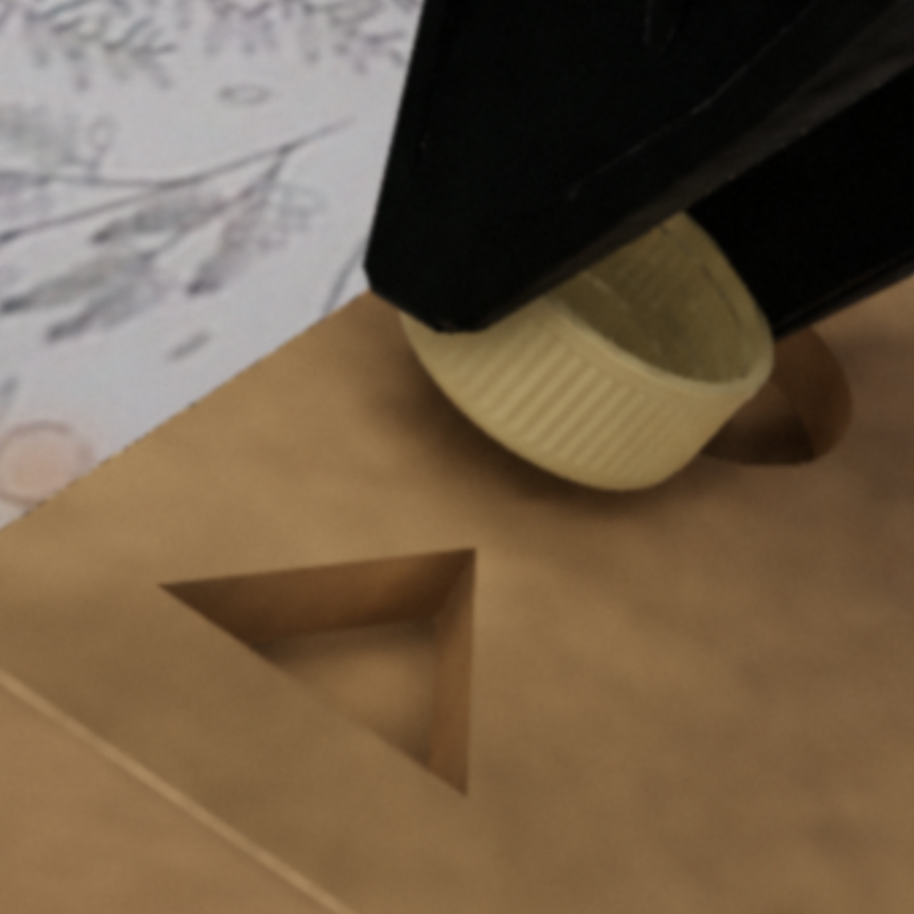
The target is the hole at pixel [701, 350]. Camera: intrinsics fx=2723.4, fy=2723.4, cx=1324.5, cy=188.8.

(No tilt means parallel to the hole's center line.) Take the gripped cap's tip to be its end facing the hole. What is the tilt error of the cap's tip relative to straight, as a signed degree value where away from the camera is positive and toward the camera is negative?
-5.2°

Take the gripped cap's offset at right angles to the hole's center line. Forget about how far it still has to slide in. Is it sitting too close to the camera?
Yes

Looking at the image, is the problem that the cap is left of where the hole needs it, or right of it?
It's left of it.

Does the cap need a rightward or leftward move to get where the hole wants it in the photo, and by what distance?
Rightward, 12 mm

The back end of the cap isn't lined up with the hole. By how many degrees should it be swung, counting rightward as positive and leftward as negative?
-10.7°
